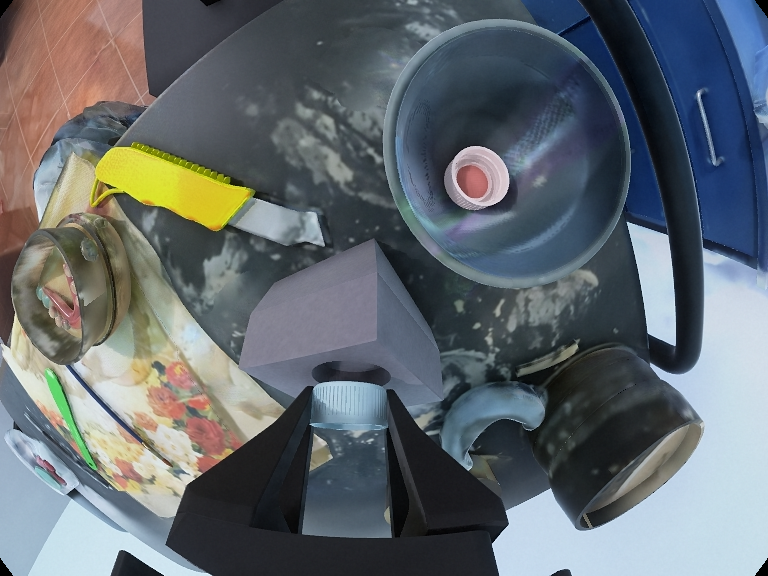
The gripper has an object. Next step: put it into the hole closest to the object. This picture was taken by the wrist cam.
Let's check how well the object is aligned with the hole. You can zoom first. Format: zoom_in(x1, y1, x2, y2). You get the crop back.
zoom_in(240, 300, 390, 450)
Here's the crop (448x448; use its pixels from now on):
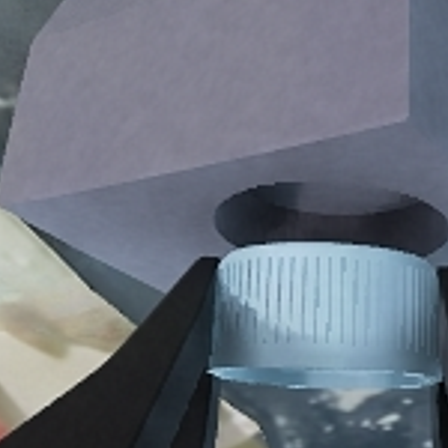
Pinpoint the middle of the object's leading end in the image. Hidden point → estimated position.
(327, 266)
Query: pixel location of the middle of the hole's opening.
(331, 230)
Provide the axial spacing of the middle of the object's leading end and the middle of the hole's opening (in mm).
5.4 mm
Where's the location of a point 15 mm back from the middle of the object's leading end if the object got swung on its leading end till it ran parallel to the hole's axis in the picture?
(323, 369)
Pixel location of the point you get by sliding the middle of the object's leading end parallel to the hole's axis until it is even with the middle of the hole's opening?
(329, 230)
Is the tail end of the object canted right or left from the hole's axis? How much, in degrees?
right, 1°
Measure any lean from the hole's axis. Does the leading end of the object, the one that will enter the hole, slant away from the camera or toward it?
toward
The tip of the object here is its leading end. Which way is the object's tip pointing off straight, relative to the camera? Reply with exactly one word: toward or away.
toward
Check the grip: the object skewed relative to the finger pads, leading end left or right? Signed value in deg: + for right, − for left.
0
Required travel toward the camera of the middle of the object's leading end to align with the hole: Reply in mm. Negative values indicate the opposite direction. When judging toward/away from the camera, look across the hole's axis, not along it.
-0.2
